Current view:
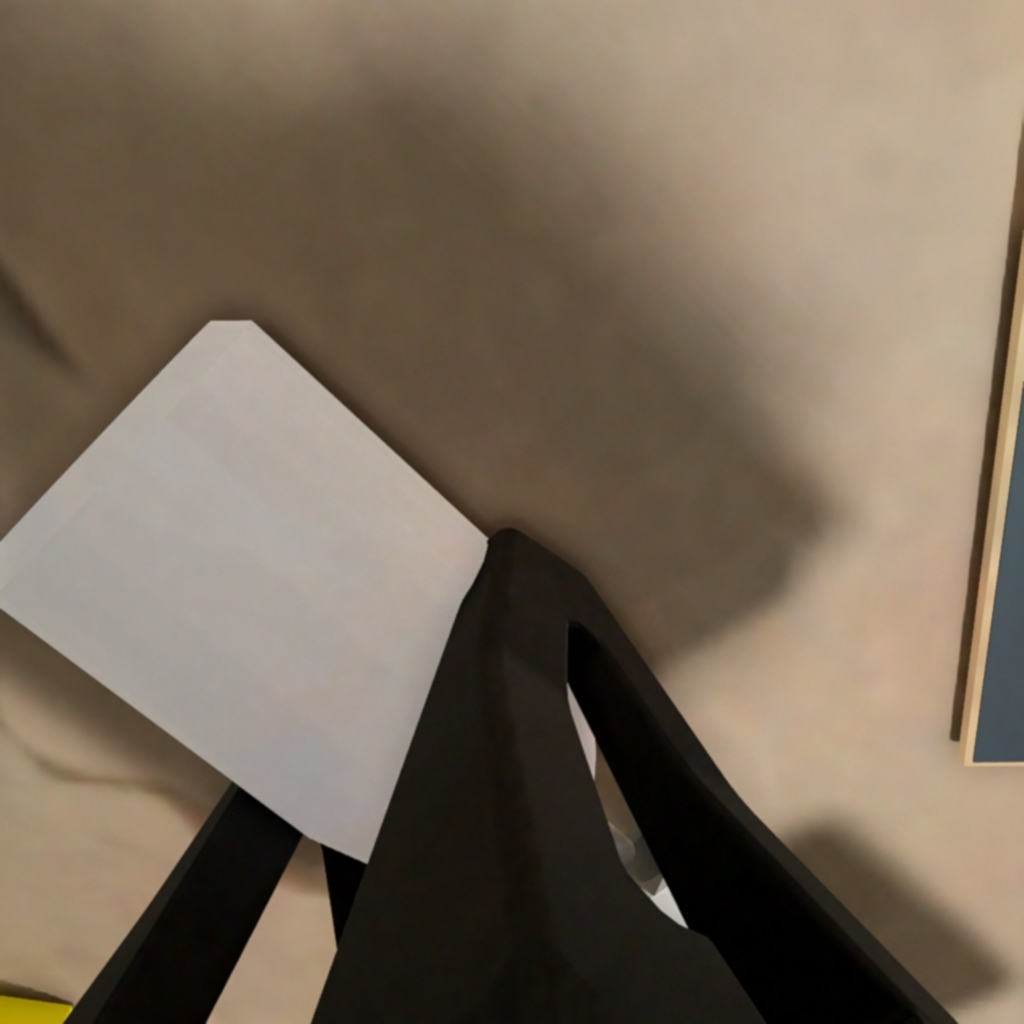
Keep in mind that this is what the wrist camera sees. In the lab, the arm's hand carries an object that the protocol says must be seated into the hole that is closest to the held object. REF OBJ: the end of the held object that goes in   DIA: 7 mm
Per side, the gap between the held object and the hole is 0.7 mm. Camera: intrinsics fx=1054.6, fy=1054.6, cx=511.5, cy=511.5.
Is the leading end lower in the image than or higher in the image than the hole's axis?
Lower

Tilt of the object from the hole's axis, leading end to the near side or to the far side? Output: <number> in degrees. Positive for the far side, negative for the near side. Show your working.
If it were straight, the object would be seen about 56° from end-on
It's seen about 56° from end-on
Its rear end leans 56 - 56 = 0°
Final answer: 0

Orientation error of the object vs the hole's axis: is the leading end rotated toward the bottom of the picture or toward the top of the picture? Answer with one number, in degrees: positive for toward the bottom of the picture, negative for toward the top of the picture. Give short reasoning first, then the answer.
Leading end at (614, 862)
50 mm back along its center line: (327, 624)
If it were straight, that would be at (328, 622)
The difference has a component of 2.4 px toward the bottom of the picture
At about 8.79 px/mm, that's 2.4 / 8.79 = 0.3 mm
Its rear end leans asin(0.3 / 50) = 0° that way
Final answer: 0

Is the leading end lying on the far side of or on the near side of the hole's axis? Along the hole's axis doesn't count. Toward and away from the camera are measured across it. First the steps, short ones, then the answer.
Leading end at (614, 862), hole at (651, 852)
Gap along the axis ≈ 0.5 mm
Pushed straight in, it lands at (616, 865)
Its miss has a component of 19.7 px to the far side
Scale that way ≈ 4.56 px/mm
Offset = 19.7 / 4.56 = 4.3 mm
Final answer: Far side

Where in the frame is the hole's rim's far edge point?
(636, 840)

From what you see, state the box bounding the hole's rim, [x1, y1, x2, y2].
[626, 823, 677, 882]

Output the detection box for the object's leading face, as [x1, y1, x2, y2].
[593, 838, 635, 887]

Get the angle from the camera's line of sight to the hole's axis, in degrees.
55

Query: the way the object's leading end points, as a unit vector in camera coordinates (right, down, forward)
[0.69, 0.65, 0.30]

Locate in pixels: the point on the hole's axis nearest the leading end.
(648, 850)
